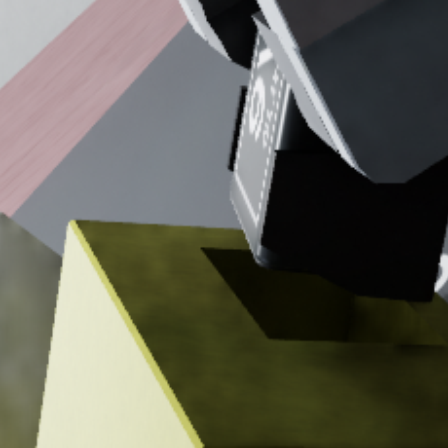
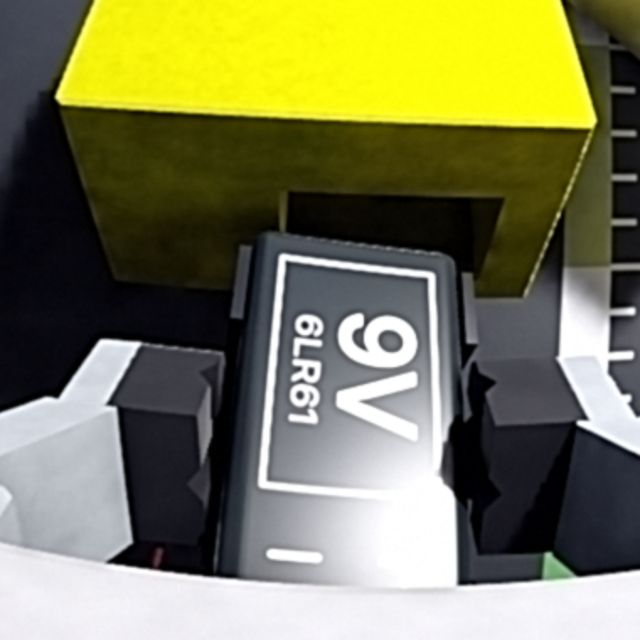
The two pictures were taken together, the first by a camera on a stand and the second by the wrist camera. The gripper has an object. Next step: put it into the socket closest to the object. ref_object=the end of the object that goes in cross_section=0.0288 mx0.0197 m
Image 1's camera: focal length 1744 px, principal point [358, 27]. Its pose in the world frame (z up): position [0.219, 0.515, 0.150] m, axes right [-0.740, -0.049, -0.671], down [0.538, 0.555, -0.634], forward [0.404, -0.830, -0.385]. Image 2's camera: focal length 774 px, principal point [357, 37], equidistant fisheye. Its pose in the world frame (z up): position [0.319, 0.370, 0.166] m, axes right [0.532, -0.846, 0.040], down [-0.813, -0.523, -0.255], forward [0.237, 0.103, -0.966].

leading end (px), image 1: [323, 251]
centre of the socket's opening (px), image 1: [318, 294]
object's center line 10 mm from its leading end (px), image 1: [338, 167]
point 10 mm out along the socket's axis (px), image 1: [332, 213]
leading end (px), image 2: [344, 271]
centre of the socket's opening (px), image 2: [386, 240]
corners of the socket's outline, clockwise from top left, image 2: [278, 190], [505, 197], [478, 280], [281, 275]
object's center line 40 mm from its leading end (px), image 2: [333, 567]
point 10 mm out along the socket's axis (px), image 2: [387, 300]
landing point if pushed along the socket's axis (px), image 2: [345, 228]
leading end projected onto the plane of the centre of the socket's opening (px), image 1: [313, 311]
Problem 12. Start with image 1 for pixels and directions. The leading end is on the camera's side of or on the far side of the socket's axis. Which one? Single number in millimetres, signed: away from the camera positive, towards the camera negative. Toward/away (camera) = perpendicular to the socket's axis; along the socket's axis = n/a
-6.5
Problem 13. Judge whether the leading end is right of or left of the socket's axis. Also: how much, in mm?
left, 0.3 mm
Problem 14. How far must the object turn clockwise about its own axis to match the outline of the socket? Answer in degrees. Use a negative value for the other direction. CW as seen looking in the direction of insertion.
-8
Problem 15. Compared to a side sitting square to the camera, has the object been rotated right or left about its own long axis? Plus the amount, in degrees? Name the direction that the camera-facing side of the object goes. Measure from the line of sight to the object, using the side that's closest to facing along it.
right, 13 degrees
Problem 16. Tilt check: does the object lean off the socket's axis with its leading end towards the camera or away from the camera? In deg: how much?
away, 1 degree
